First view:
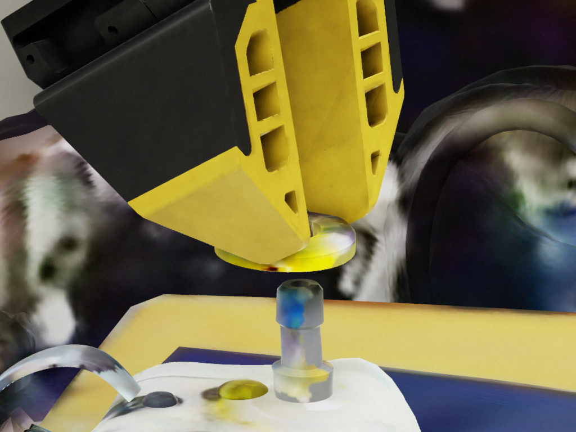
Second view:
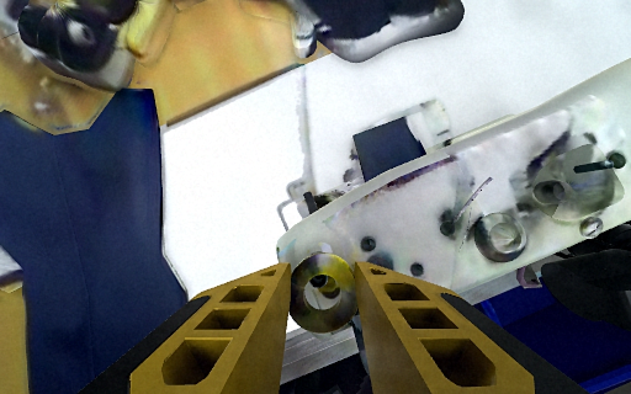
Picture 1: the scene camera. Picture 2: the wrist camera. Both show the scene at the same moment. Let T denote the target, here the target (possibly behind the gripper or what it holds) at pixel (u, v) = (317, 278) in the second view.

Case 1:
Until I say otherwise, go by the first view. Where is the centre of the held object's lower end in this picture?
[286, 250]
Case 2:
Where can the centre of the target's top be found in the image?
[300, 284]
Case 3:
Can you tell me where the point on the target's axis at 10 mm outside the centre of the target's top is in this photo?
[299, 246]
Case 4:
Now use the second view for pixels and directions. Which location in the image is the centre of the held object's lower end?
[321, 289]
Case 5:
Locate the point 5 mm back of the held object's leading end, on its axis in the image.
[321, 293]
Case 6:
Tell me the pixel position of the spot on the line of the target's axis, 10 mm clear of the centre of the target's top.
[317, 284]
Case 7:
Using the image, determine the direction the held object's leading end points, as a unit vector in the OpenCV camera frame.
[0.04, 0.11, 0.99]
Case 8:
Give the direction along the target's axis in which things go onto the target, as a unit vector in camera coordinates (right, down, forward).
[0.04, 0.08, 1.00]
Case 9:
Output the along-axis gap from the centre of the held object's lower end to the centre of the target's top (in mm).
9.3
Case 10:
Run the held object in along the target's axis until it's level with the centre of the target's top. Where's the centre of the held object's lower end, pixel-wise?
[321, 282]
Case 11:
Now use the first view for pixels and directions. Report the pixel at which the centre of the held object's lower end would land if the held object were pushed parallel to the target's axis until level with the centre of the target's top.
[286, 284]
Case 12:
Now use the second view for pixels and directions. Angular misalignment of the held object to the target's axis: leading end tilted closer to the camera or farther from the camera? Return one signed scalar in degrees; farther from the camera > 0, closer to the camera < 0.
+2
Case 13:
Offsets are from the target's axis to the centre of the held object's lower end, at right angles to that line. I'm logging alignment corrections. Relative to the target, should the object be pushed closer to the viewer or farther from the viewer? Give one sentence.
It should be pushed closer to the viewer.
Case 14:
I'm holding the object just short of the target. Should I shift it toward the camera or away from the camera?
I should shift it toward the camera.
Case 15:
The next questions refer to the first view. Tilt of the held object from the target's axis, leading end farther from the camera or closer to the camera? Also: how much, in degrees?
1° farther
